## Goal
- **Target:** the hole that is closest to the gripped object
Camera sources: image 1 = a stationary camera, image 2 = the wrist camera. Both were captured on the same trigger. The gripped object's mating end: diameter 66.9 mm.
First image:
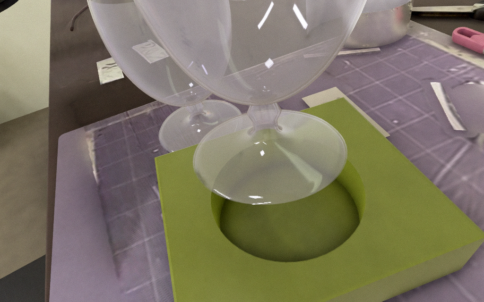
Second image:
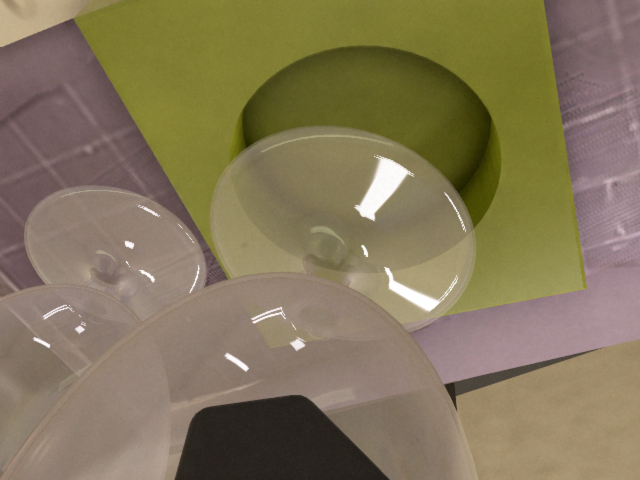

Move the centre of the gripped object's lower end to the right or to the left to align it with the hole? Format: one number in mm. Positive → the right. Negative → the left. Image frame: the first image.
5.8
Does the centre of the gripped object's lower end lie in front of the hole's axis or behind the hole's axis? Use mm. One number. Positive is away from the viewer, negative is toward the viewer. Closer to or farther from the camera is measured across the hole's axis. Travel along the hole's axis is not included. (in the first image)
5.6
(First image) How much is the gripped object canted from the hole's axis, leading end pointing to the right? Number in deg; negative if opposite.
-2
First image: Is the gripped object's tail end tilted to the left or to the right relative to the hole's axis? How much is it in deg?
2° right
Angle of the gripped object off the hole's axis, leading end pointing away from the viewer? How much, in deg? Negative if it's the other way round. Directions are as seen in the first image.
-8
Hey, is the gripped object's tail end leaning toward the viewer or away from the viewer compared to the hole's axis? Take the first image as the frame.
Away
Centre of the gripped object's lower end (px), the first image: (267, 149)
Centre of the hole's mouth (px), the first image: (284, 189)
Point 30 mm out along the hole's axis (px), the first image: (280, 144)
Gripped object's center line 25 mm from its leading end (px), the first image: (263, 99)
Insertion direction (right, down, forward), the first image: [0.15, 0.70, 0.70]
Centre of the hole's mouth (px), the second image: (363, 174)
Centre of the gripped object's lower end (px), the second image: (338, 243)
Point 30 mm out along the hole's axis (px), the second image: (360, 246)
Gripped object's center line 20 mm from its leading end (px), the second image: (322, 297)
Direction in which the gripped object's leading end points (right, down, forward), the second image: [0.21, -0.61, 0.77]
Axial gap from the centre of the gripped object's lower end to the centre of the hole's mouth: 22.3 mm
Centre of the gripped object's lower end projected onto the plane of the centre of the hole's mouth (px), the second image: (342, 191)
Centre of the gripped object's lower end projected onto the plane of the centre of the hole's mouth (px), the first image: (271, 181)
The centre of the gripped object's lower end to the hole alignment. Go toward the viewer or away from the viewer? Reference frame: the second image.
Toward
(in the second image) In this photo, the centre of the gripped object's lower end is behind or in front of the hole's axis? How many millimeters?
6.2 mm behind
